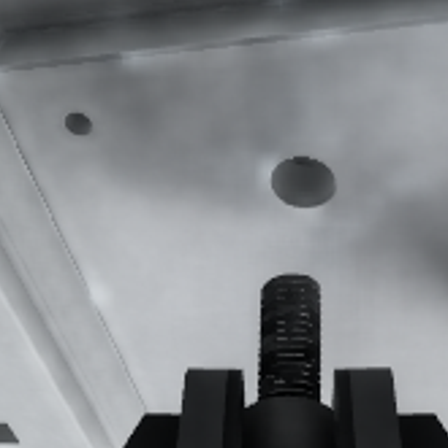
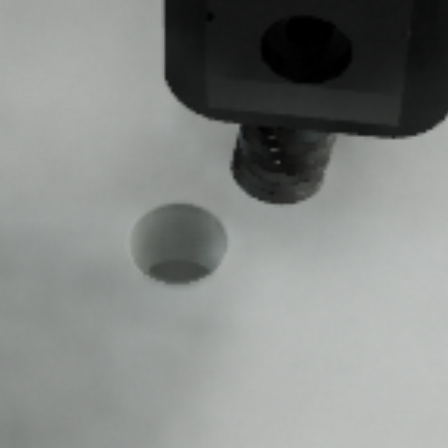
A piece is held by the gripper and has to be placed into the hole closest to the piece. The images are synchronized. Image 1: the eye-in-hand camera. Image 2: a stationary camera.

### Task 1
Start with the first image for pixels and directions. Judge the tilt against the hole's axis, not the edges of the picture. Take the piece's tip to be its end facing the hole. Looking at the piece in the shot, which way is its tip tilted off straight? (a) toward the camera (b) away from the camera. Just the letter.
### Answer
a

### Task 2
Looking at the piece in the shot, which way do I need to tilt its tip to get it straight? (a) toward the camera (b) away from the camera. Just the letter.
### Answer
b

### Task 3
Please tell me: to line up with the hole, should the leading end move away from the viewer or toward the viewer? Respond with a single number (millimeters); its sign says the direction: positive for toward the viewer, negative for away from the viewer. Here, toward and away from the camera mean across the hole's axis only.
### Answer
8.7

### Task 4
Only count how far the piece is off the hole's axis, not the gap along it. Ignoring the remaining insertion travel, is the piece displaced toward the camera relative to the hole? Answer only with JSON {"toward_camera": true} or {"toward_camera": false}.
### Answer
{"toward_camera": false}

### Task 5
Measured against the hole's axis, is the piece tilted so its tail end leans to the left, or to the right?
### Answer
right

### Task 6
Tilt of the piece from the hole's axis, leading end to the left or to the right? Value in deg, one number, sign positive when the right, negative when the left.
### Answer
-7
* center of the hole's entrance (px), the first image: (302, 183)
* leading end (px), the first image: (290, 290)
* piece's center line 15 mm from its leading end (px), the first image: (289, 383)
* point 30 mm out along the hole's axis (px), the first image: (275, 348)
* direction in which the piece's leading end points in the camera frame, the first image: [0.04, -0.85, 0.52]
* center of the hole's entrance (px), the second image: (177, 242)
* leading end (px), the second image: (276, 174)
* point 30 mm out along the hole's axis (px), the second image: (177, 25)
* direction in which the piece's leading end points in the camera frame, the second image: [-0.14, 0.57, 0.81]
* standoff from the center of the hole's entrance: 12.2 mm
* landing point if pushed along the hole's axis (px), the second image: (271, 255)
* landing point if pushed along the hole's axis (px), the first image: (300, 229)
